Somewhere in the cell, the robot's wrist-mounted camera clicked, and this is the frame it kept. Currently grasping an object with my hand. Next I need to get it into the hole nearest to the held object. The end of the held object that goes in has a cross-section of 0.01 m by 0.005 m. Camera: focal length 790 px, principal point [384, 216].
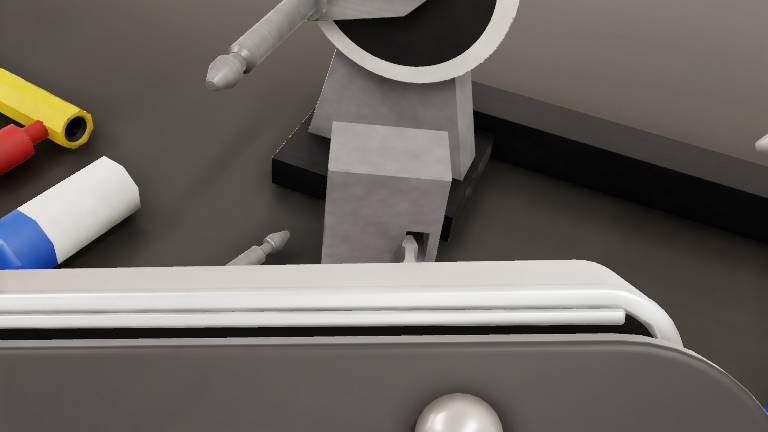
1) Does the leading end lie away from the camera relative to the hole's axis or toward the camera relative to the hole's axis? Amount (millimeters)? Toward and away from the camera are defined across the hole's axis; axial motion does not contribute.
Toward, 2 mm
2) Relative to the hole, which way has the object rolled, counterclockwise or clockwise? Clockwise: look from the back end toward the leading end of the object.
Counterclockwise
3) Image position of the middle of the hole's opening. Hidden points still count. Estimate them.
[415, 246]
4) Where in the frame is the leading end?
[408, 242]
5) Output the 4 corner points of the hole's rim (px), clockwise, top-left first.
[406, 231], [430, 232], [424, 261], [401, 259]
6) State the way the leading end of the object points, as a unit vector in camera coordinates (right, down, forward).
[0.02, -0.65, 0.76]
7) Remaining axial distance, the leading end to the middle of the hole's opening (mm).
1 mm
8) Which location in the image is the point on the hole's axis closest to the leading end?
[415, 247]
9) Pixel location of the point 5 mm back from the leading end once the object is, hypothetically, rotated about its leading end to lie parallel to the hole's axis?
[409, 253]
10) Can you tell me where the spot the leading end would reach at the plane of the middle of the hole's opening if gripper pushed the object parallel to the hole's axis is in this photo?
[408, 241]
